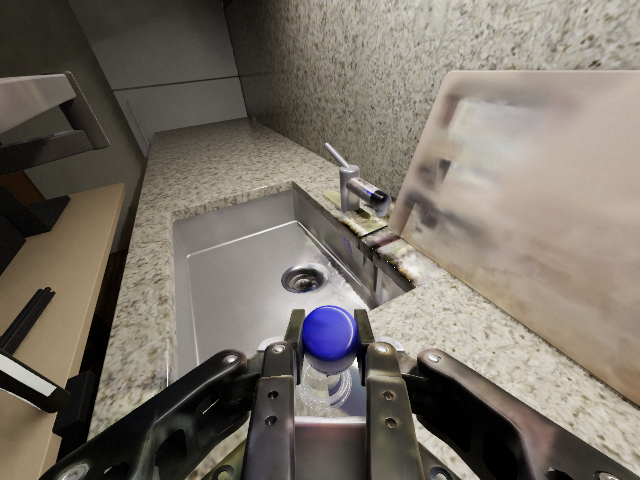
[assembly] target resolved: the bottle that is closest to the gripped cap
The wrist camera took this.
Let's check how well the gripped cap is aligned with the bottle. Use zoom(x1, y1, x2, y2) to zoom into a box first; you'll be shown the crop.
zoom(280, 290, 400, 410)
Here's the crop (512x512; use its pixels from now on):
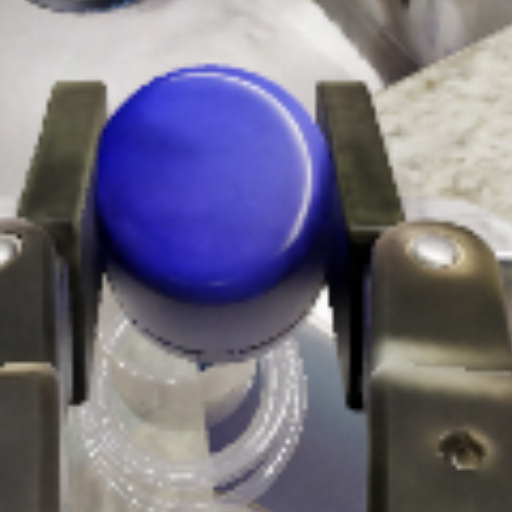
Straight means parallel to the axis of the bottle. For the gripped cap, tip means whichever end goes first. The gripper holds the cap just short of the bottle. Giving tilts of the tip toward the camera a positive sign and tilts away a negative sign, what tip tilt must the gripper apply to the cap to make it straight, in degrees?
+10°
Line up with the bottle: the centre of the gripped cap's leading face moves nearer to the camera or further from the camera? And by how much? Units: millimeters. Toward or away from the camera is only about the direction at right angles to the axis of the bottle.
Nearer, 1.9 mm
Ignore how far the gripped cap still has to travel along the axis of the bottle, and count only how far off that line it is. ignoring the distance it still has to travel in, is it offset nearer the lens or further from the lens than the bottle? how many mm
further from the lens, 1.9 mm
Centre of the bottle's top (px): (175, 296)
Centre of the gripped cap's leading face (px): (216, 242)
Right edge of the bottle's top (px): (265, 283)
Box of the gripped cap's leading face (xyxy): [103, 135, 330, 365]
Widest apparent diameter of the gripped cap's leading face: 231 px
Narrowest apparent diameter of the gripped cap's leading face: 227 px
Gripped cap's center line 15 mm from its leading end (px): (211, 195)
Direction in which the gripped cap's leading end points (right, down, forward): [0.07, 0.70, 0.71]
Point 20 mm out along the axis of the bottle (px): (163, 213)
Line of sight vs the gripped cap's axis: 21°
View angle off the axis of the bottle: 29°
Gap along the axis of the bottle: 8.7 mm
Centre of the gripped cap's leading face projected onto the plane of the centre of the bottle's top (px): (219, 277)
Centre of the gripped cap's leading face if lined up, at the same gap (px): (170, 261)
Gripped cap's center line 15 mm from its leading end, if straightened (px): (209, 176)
